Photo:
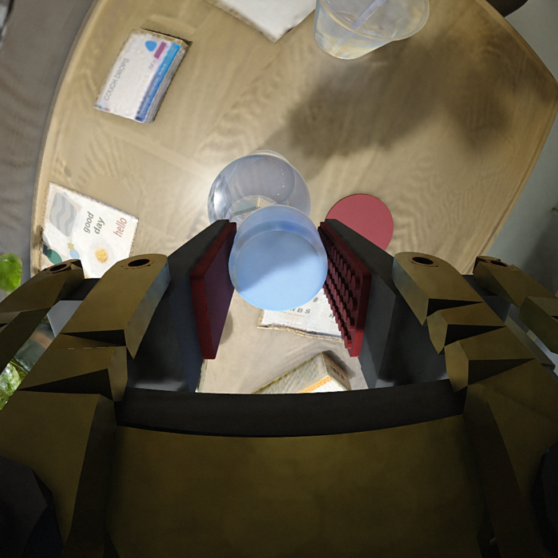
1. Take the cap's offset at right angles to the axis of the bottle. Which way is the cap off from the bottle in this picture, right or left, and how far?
Right, 9.1 mm
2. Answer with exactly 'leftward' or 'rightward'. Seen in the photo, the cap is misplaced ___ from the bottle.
rightward
